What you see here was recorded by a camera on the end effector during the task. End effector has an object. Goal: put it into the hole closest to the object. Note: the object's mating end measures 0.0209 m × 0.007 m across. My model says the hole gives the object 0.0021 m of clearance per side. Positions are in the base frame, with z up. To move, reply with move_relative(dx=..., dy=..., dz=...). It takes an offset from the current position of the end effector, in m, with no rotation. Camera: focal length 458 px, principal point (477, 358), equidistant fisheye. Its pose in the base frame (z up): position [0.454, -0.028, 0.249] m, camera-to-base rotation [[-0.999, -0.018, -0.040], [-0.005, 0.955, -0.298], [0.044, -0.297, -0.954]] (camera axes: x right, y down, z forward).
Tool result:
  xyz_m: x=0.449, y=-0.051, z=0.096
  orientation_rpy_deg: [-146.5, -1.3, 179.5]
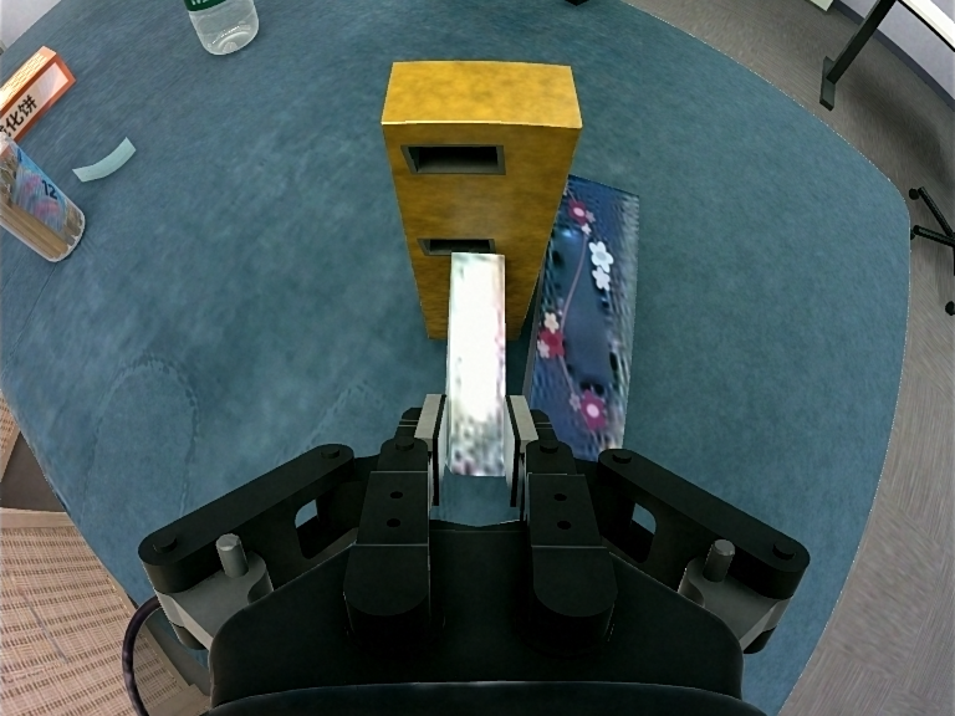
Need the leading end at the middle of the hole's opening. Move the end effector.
move_relative(dx=0.008, dy=-0.001, dz=0.004)

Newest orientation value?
[-146.5, -1.3, 179.5]
